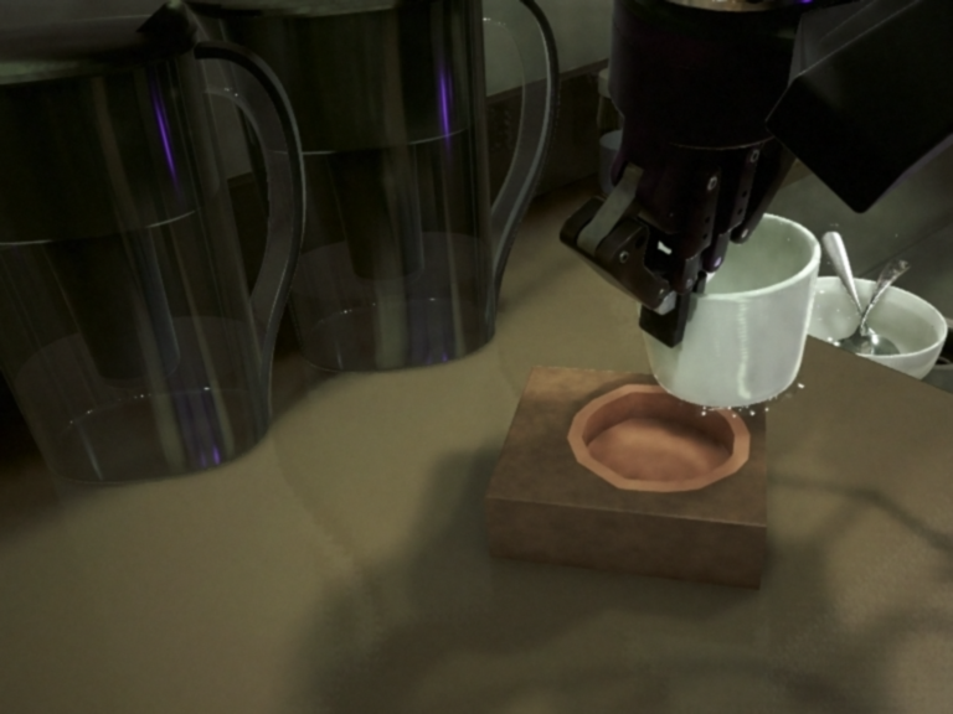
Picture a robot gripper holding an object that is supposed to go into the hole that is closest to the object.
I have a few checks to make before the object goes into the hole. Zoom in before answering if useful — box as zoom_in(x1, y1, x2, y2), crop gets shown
zoom_in(500, 150, 920, 570)
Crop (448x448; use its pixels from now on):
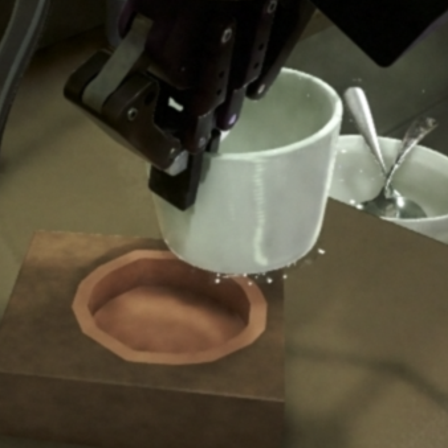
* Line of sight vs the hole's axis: 53.3°
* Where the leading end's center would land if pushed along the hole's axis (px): (233, 295)
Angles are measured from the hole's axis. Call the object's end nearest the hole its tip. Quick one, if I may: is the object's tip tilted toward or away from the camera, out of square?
Away
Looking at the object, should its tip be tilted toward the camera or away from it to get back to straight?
toward
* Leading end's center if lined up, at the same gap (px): (168, 243)
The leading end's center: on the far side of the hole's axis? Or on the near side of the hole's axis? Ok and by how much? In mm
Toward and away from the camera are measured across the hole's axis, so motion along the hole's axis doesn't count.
10.3 mm to the far side
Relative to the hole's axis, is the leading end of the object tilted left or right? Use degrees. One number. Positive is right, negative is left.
+4.2
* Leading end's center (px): (238, 235)
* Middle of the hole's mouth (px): (167, 302)
